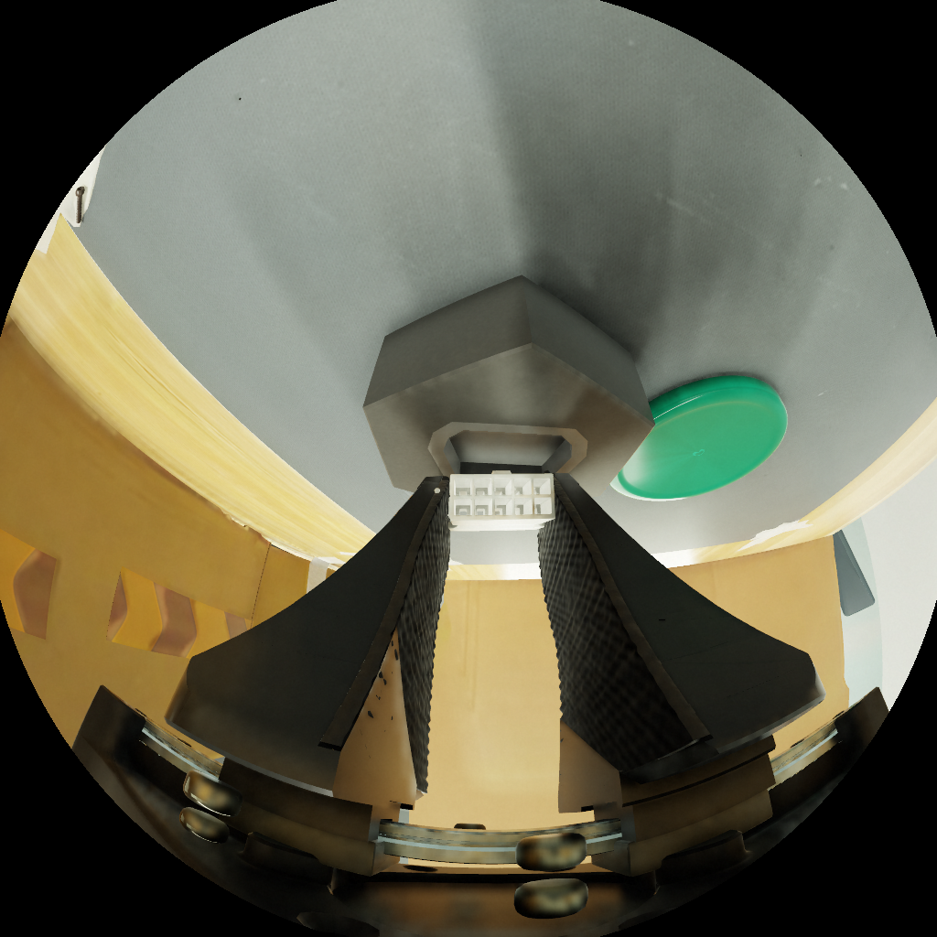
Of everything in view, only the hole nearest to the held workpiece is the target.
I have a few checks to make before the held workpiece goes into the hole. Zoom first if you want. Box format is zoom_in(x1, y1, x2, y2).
zoom_in(370, 300, 650, 580)
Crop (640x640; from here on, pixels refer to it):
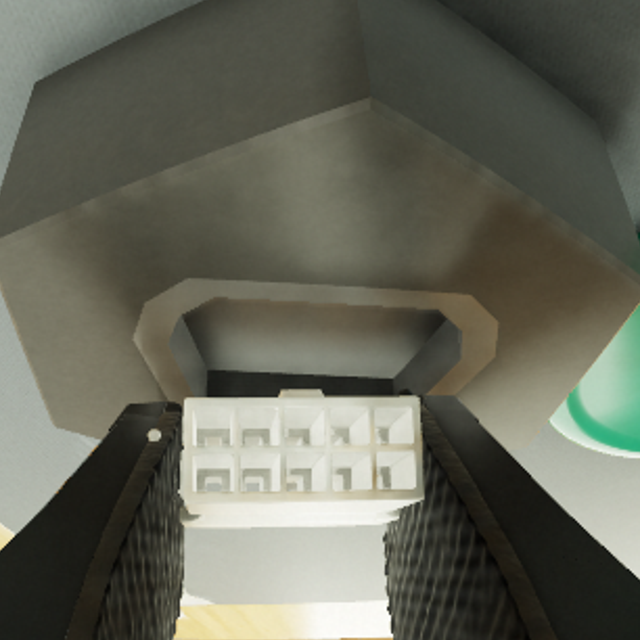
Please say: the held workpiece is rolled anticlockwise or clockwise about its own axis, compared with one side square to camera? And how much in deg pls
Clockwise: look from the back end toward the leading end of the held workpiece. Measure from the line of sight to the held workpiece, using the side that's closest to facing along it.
Clockwise, 6°
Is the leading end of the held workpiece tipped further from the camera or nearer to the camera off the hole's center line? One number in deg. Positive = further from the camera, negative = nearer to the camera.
-15
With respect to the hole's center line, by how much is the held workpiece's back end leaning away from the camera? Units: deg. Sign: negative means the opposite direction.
+15
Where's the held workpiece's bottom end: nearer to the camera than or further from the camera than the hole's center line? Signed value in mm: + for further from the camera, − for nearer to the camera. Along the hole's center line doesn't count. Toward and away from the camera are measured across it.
-5.9
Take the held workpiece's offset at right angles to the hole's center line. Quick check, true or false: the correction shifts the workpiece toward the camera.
False
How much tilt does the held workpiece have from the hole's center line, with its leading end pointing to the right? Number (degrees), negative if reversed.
-1
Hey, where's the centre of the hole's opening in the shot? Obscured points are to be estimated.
(313, 368)
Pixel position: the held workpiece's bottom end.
(291, 411)
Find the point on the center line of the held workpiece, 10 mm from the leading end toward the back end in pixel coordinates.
(293, 504)
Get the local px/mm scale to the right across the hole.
8.3
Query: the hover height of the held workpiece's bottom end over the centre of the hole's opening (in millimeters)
8.8 mm
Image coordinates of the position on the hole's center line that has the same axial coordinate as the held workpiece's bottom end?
(314, 435)
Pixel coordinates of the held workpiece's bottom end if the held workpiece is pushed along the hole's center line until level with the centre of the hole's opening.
(291, 342)
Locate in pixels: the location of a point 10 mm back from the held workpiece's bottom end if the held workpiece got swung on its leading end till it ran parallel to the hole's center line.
(290, 498)
